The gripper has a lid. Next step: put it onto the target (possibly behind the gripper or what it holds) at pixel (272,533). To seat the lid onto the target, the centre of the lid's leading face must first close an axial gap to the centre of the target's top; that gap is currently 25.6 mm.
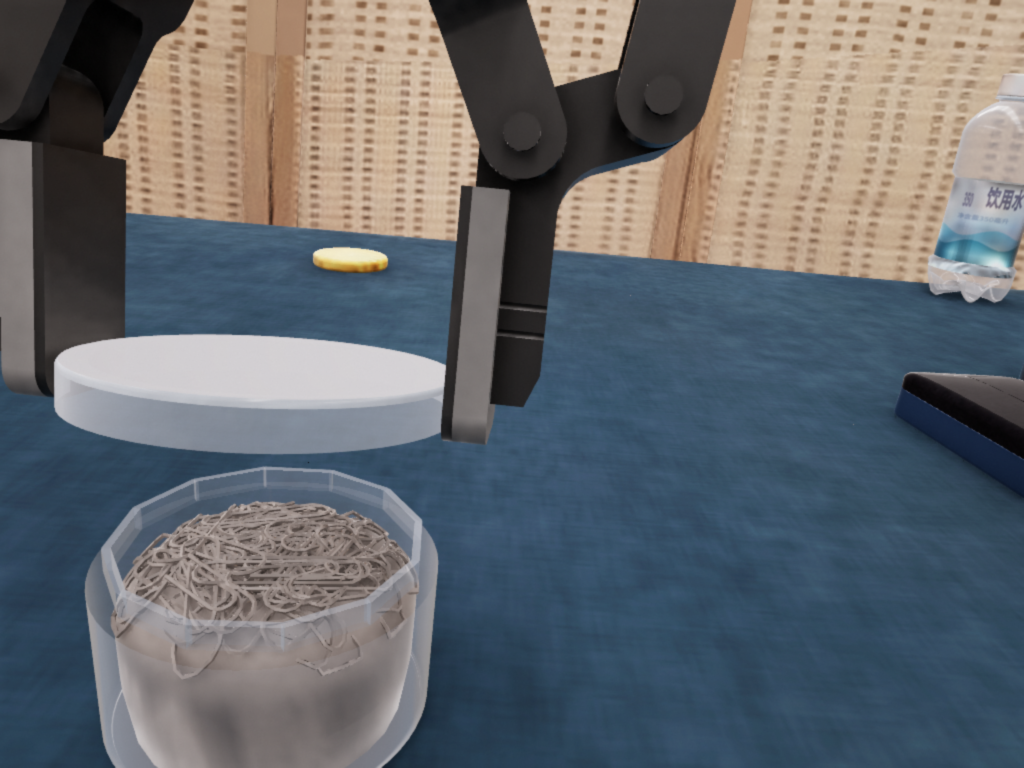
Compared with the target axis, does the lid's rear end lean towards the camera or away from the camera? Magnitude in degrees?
Away, 9°

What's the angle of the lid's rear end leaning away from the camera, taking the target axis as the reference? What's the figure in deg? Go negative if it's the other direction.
9

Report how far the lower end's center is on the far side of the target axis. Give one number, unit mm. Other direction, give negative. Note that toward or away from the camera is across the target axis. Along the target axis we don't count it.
-3

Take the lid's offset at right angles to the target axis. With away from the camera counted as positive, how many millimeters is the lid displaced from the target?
-3 mm

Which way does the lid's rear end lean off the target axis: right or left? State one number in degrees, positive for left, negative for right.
-3

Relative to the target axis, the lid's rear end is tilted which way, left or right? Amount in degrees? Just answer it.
Right, 3°
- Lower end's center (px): (269, 403)
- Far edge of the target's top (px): (271, 466)
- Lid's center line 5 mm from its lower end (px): (270, 373)
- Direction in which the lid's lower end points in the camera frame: [-0.09, 0.98, 0.17]
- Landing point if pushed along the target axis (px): (270, 541)
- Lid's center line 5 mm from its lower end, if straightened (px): (268, 374)
